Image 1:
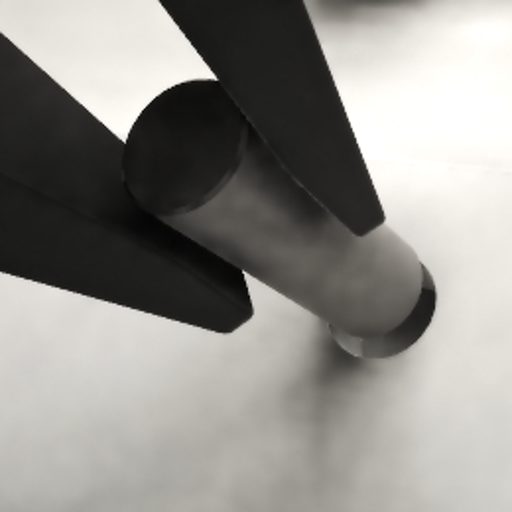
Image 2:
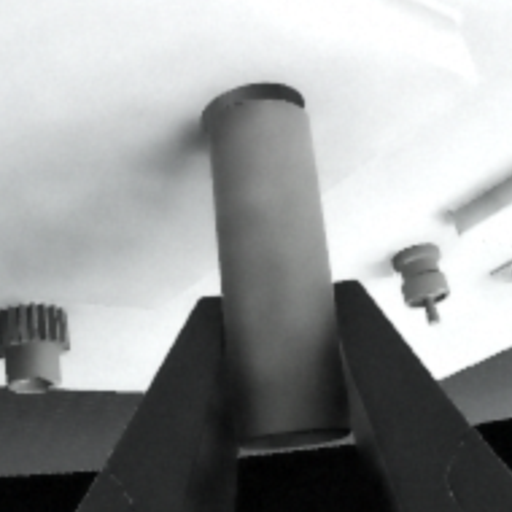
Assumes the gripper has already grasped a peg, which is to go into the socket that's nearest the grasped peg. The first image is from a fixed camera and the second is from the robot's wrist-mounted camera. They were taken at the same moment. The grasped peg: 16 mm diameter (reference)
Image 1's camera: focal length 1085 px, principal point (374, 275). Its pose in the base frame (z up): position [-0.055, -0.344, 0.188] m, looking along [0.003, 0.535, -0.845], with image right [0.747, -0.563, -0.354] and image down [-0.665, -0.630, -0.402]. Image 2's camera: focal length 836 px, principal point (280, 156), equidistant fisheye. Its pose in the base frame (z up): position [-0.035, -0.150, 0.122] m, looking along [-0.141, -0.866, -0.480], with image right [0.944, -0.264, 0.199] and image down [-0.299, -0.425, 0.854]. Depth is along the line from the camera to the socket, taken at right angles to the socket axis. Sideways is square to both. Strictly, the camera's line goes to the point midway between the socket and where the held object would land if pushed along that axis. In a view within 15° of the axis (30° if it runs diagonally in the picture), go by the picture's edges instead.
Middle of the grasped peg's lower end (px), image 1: (372, 285)
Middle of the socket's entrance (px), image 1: (380, 304)
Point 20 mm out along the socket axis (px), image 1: (327, 246)
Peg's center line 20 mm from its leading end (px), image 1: (308, 238)
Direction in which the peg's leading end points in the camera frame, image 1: [0.41, 0.31, 0.86]
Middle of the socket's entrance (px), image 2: (252, 114)
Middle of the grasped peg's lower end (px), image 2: (258, 123)
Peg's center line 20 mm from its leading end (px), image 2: (271, 242)
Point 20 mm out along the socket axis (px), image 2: (277, 226)
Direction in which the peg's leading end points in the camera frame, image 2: [-0.11, -0.89, 0.44]
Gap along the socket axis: 2.9 mm
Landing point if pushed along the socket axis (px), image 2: (255, 108)
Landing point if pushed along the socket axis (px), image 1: (379, 293)
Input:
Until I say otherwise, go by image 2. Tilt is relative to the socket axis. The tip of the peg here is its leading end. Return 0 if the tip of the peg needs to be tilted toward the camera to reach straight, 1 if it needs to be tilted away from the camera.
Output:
1
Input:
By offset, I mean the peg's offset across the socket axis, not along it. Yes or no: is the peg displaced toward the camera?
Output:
Yes
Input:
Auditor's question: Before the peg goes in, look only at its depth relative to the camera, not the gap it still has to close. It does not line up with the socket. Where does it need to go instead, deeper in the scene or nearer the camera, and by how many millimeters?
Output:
Deeper in the scene, 1.7 mm
